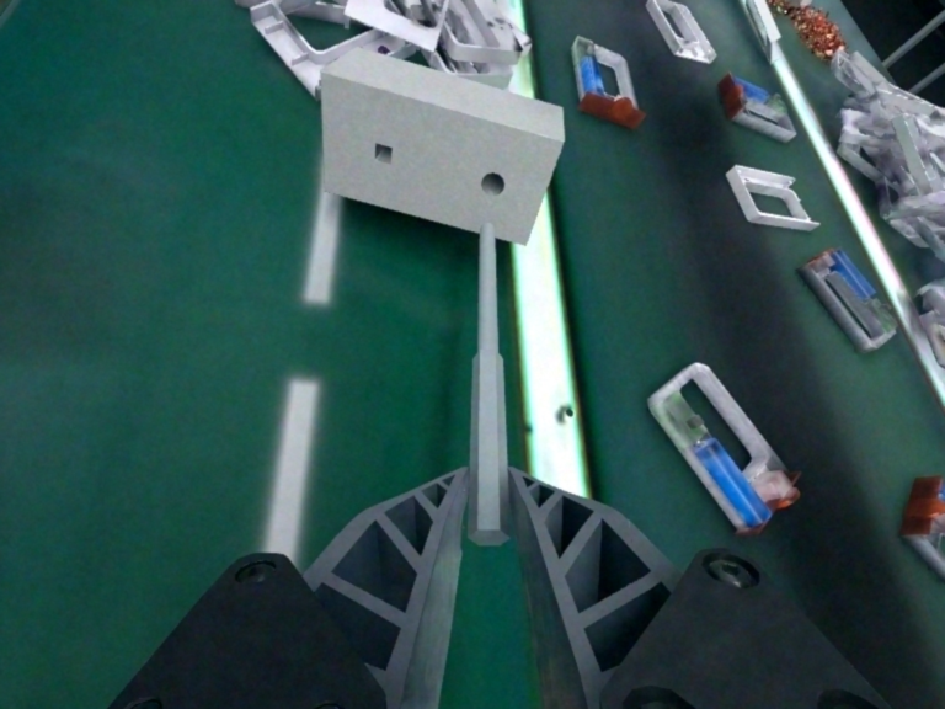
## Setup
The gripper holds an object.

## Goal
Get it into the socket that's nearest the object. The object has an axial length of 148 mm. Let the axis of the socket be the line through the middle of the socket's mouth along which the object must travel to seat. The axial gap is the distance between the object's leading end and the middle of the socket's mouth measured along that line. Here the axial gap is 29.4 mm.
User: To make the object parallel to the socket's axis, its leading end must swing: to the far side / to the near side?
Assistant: near side
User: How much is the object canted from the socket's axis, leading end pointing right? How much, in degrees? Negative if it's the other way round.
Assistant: -5.9
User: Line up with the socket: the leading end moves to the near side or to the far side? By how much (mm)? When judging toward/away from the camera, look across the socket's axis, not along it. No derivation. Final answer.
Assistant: 8.9 mm to the near side
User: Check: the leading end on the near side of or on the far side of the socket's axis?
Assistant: far side
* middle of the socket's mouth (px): [493, 184]
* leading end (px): [487, 229]
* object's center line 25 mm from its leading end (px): [487, 257]
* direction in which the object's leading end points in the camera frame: [0.02, -0.70, 0.72]
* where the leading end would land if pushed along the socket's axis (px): [493, 201]
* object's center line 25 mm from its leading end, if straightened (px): [481, 257]
